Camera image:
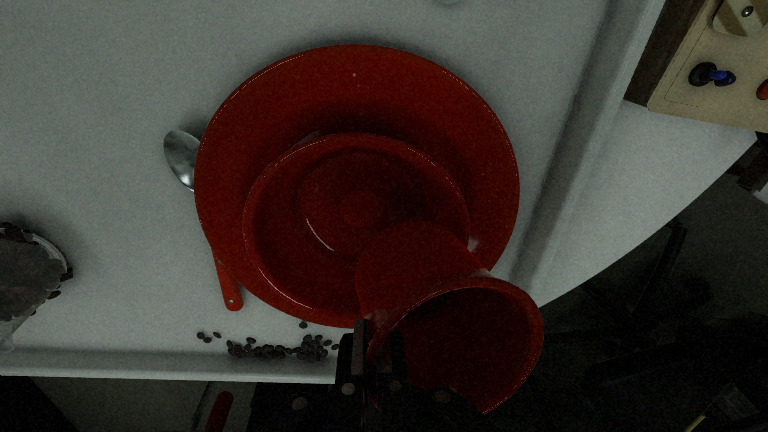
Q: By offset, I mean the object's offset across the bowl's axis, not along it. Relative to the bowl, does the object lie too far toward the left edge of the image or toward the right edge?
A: It lies too far toward the right edge.
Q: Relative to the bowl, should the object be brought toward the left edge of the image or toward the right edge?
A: It should be brought toward the left edge.
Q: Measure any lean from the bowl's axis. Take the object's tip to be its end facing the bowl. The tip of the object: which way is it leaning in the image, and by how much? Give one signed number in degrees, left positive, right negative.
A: 11°
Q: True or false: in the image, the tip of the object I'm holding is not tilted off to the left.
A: False
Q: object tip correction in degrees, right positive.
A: 11
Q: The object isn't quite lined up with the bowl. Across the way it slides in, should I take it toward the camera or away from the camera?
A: toward
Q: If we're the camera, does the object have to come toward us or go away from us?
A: toward us
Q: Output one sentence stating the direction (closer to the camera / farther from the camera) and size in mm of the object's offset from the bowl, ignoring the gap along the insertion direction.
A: The object is 10 mm farther from the camera.
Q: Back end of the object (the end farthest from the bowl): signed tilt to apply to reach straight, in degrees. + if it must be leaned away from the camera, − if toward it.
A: 9°
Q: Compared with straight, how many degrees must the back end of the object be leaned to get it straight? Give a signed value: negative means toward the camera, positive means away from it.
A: +9°
